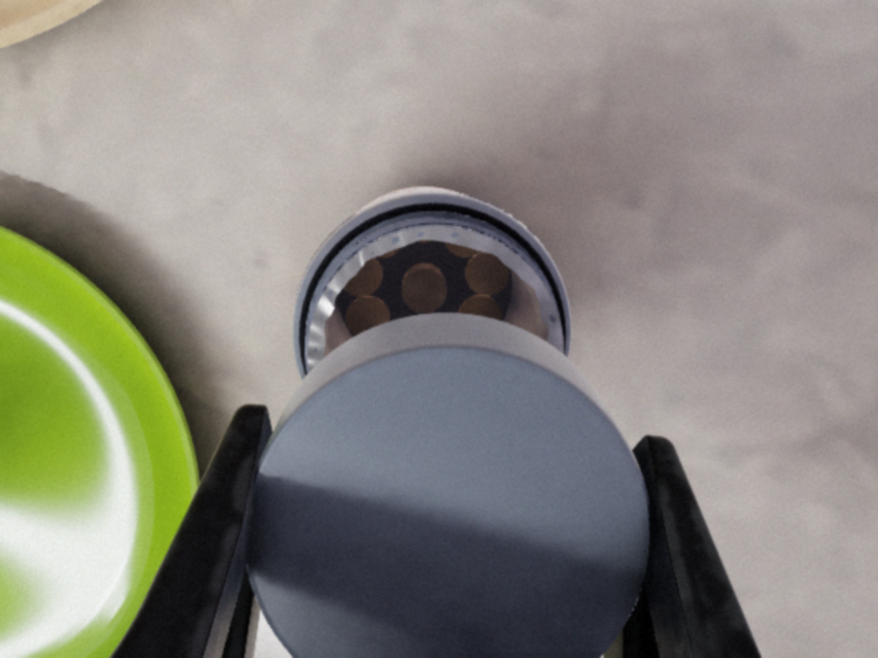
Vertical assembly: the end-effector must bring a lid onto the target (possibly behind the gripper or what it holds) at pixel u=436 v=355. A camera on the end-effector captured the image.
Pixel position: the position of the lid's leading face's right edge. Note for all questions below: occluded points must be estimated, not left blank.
[623, 487]

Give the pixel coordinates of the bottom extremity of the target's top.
[436, 480]

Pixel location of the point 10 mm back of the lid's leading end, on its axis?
[446, 517]

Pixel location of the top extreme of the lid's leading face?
[445, 312]

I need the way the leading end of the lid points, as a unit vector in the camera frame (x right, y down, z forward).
[-0.01, -0.22, 0.98]

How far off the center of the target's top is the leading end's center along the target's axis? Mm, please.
Can't tell exactly when looking along the axis: probably 13 to 29 mm. A look from the side would help.

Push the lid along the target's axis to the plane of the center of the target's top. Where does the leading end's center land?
[439, 443]

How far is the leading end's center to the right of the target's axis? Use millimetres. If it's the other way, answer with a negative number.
0.5

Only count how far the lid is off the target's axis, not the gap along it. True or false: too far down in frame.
True

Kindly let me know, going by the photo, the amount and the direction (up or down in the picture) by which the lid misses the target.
Down, 14.3 mm

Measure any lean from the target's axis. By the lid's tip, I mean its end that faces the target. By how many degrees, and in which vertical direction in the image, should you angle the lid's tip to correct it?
3.4° down

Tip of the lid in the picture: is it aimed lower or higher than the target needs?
higher

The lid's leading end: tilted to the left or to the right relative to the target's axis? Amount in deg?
1.4 degrees right
